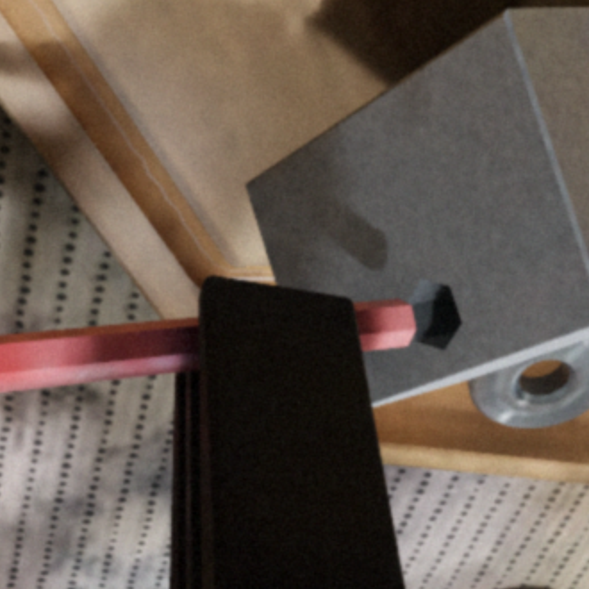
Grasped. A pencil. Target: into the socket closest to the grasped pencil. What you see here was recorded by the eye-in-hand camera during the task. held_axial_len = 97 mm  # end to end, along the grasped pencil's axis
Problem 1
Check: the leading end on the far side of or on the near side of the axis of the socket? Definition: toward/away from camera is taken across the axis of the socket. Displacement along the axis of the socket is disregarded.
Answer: Near side
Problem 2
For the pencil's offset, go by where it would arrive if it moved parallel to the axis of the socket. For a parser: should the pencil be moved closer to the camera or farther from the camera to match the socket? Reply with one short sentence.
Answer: It should be moved farther from the camera.
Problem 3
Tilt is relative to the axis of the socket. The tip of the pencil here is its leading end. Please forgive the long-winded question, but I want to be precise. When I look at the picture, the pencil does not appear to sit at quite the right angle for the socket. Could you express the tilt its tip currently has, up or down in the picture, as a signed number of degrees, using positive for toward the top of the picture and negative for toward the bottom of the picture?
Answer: -6.3°
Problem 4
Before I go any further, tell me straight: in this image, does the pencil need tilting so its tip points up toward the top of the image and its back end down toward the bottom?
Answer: Yes
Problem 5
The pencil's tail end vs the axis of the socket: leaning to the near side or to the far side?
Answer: Far side
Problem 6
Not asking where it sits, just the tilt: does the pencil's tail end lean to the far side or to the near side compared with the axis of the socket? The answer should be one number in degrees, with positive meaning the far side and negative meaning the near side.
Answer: +10.2
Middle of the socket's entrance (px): (432, 314)
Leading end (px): (403, 322)
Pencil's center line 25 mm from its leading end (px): (256, 337)
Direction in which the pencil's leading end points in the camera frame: [0.88, -0.10, 0.47]
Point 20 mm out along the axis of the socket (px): (340, 336)
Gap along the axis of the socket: 10.9 mm
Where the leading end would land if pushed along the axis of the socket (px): (452, 310)
